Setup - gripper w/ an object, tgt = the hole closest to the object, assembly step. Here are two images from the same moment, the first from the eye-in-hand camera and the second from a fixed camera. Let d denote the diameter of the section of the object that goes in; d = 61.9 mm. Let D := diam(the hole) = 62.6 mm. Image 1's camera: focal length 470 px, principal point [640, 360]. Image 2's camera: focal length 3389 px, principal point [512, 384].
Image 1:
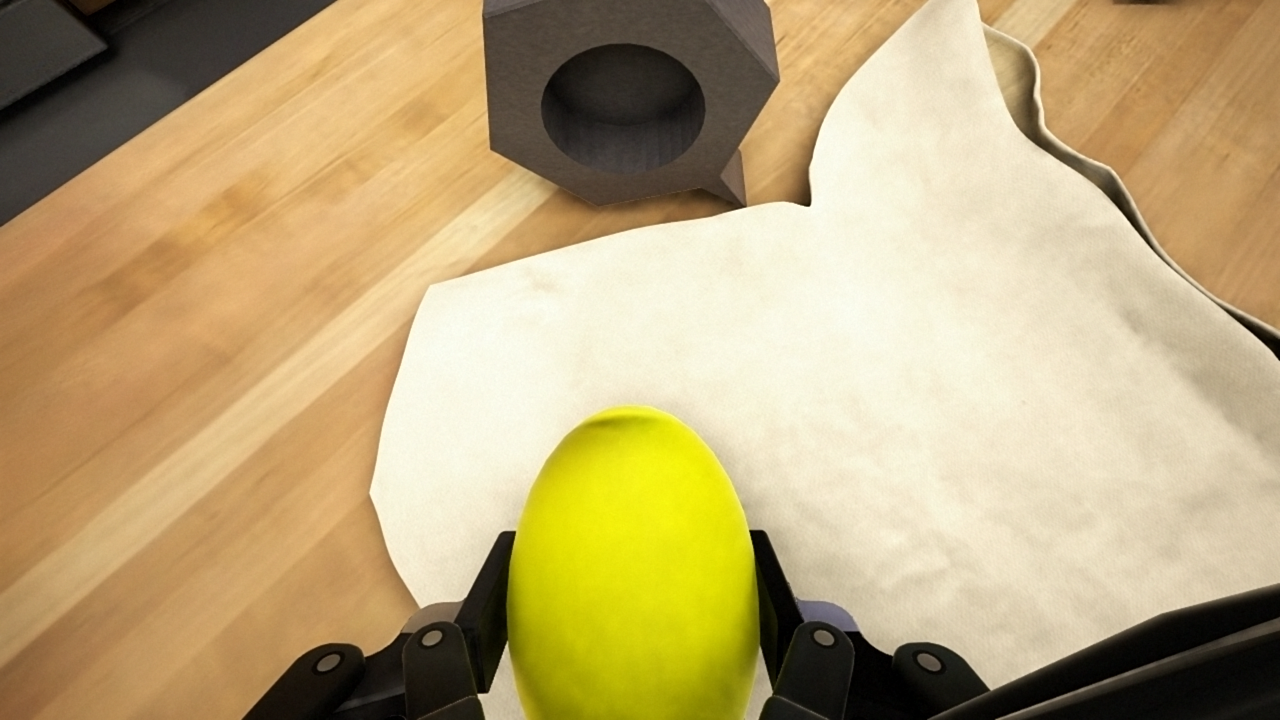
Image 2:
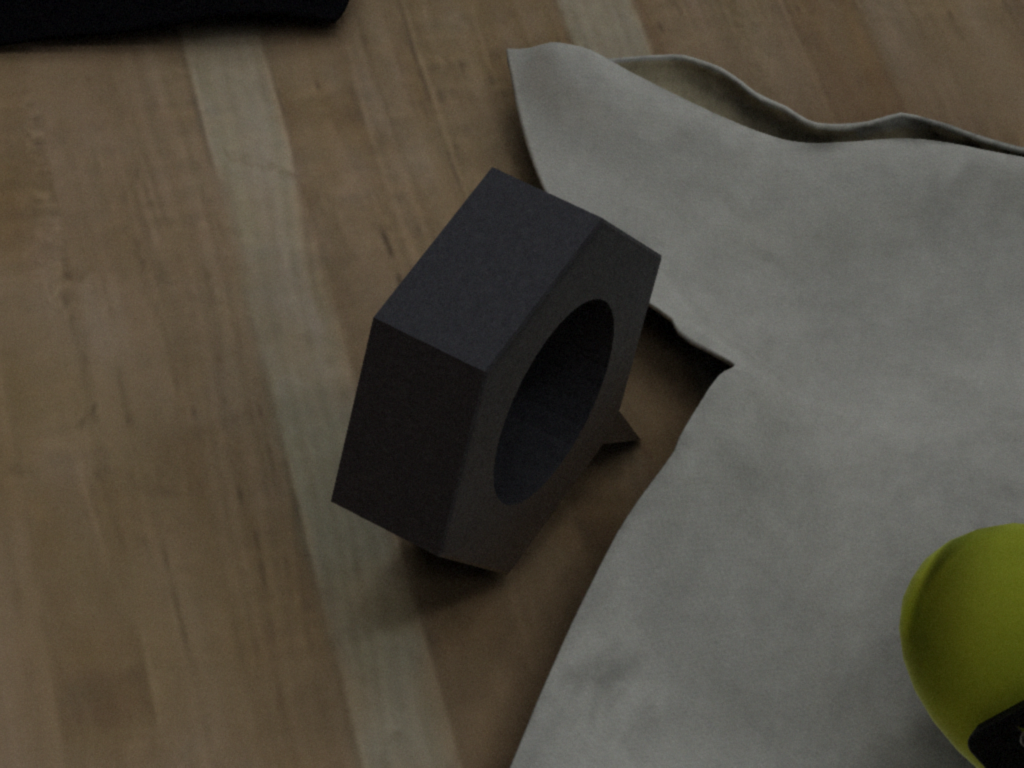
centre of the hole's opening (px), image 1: [623, 119]
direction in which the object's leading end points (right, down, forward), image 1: [-0.03, -0.98, 0.20]
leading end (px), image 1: [629, 404]
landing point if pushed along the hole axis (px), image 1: [623, 119]
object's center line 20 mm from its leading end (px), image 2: [977, 615]
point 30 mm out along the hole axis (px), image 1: [625, 185]
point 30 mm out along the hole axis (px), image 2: [647, 447]
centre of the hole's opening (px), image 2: [554, 402]
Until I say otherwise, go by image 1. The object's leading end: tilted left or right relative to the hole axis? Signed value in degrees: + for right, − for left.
0
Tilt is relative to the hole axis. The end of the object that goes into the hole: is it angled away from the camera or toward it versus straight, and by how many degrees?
Toward the camera, 6°
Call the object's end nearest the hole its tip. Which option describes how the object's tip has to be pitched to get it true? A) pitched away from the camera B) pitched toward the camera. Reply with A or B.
A
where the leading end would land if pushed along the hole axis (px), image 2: [554, 402]
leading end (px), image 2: [912, 577]
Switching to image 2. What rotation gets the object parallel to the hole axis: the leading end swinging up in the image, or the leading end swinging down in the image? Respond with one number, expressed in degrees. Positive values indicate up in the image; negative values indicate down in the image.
-4
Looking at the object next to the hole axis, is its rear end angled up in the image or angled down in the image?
down
